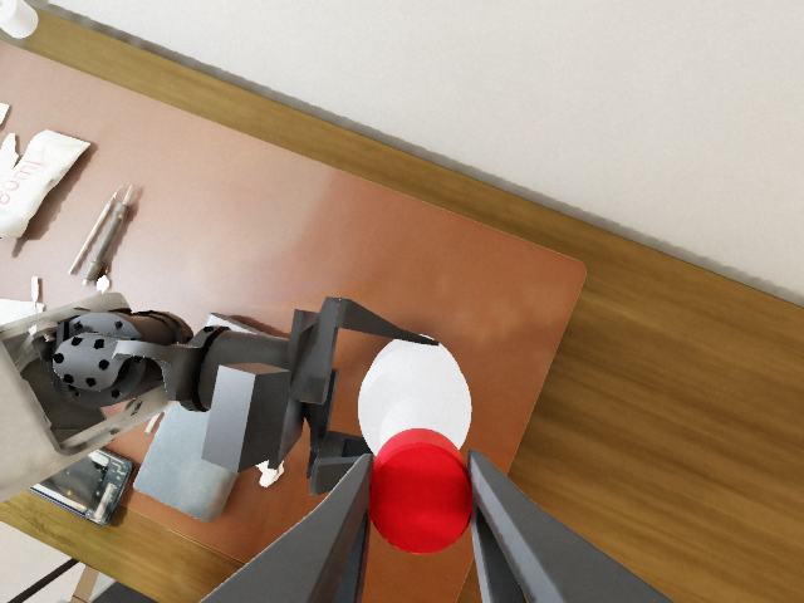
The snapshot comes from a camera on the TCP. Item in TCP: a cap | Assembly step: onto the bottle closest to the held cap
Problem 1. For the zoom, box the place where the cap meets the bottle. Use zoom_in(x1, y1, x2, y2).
zoom_in(310, 400, 500, 590)
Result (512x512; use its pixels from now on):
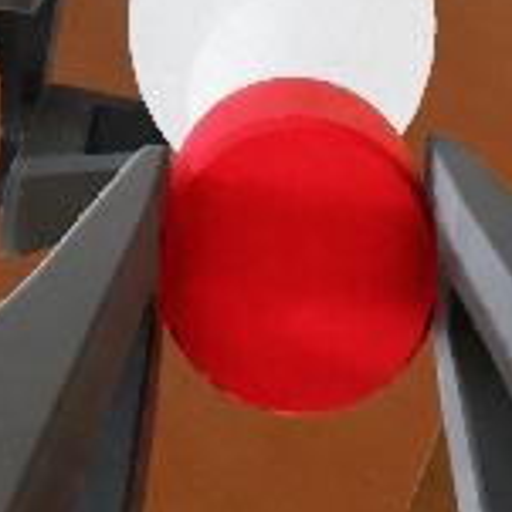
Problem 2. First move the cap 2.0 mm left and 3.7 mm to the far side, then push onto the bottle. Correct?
Yes. It's already straight, so go ahead.
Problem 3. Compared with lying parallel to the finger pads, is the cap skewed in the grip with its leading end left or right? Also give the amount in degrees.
0°
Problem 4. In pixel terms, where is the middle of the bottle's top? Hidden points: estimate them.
[279, 159]
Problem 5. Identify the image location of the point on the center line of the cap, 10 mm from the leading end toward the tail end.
[296, 244]
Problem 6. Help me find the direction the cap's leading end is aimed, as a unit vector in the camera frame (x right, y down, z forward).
[0.02, 0.09, 1.00]
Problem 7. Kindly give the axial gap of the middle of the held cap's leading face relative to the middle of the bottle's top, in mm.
24.3
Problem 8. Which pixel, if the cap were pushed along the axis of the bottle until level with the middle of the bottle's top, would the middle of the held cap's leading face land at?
[292, 133]
